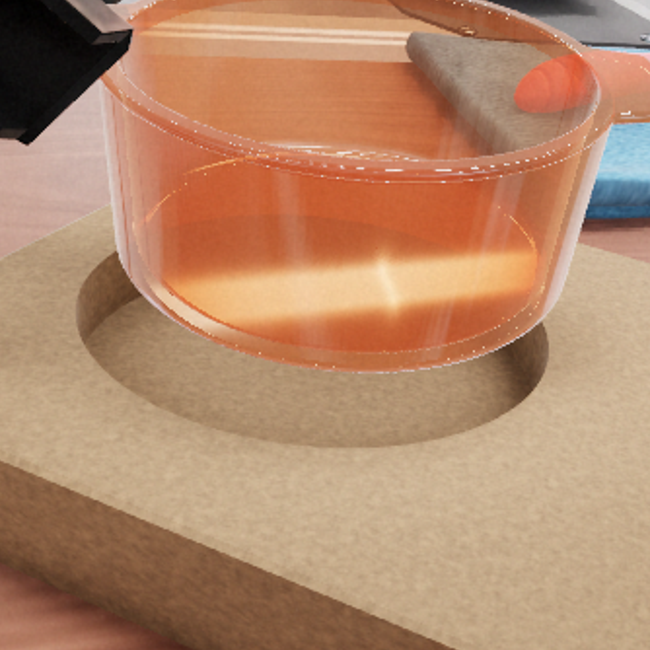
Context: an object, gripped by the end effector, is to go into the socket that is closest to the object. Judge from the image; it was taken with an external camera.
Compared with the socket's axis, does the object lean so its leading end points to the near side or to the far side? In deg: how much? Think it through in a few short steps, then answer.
If it were straight, the object would be seen about 65° from end-on
It's seen about 60° from end-on
Its back end leans 65 - 60 = 5° to the near side, so its leading end points to the far side
Final answer: far side, 5°
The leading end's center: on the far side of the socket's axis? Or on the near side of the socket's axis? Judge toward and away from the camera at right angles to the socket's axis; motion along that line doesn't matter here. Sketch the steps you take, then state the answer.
Leading end at [343, 249], socket at [317, 311]
Gap along the axis ≈ 11.5 mm
Pushed straight in, it lands at [337, 303]
Its miss has a component of 9.7 px to the far side
Scale that way ≈ 2.51 px/mm
Offset = 9.7 / 2.51 = 3.9 mm
Final answer: far side
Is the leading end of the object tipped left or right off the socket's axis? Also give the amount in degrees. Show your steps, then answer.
Leading end at [343, 249]
30 mm back along its center line: [357, 98]
If it were straight, that would be at [361, 93]
The difference has a component of 3.9 px left
At about 5.81 px/mm, that's 3.9 / 5.81 = 0.7 mm
Its back end leans asin(0.7 / 30) = 1° that way, so its leading end points right
Final answer: right, 1°
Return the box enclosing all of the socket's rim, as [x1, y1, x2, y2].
[77, 214, 548, 447]
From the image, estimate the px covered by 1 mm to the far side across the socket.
2.5
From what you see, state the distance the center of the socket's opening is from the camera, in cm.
21.6 cm
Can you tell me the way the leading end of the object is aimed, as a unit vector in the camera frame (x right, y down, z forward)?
[-0.11, 0.84, 0.53]
